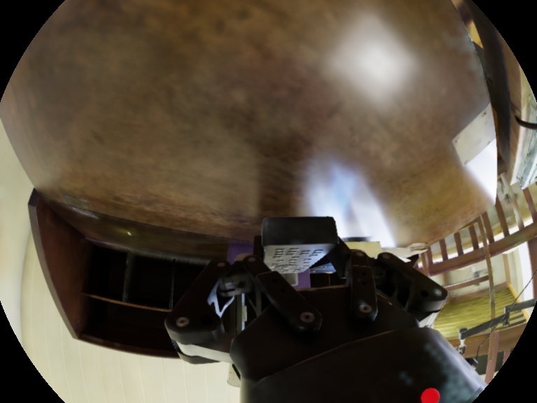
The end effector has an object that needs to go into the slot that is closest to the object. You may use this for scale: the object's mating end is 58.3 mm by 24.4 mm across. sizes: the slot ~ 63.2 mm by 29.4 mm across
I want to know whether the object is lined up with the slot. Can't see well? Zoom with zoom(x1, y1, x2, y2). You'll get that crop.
zoom(190, 130, 400, 340)
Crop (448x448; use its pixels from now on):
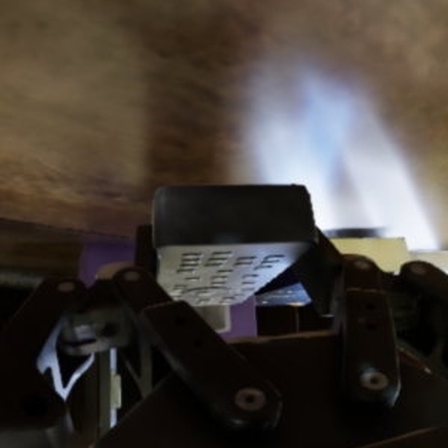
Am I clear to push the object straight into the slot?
Not yet. Swing the object's tail end 7 deg down in the image and 12 deg away from the camera, pivoting on its leading end. Move the object 12.4 mm down in the image and 2.7 mm away from the camera. Then guide it straight in.
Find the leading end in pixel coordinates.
(194, 288)
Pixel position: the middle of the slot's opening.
(184, 311)
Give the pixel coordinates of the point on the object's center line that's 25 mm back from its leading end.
(198, 280)
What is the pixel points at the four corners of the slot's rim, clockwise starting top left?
(141, 290), (223, 291), (225, 329), (141, 331)
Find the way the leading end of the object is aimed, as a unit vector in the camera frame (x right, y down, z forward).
[-0.06, 0.49, 0.87]
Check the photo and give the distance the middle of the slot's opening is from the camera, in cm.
30.9 cm
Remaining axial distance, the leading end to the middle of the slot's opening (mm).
Hard to tell from this far: about 11 to 43 mm. A closer look would help.
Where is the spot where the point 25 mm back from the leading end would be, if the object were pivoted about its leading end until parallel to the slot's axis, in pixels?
(208, 283)
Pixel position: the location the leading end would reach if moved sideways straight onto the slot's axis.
(203, 305)
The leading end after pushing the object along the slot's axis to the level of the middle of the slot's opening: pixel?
(175, 296)
